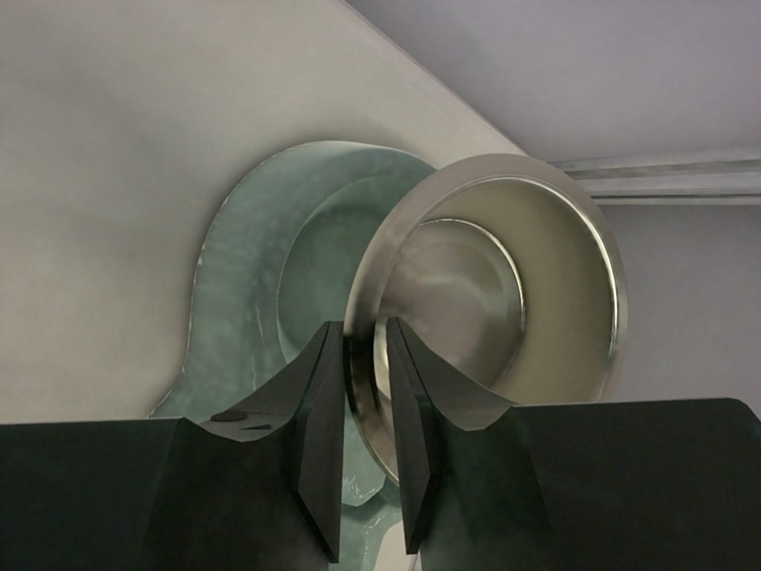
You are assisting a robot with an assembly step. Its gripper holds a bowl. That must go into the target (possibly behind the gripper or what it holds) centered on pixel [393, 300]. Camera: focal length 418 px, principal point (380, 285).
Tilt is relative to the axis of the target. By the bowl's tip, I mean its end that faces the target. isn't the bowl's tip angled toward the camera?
no
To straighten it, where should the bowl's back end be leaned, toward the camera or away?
It should be leaned away from the camera.
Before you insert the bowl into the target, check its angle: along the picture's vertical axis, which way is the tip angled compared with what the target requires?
Down
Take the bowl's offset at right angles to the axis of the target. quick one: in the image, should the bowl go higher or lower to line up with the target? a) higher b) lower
a
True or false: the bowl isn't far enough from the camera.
False
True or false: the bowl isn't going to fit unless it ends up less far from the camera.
True
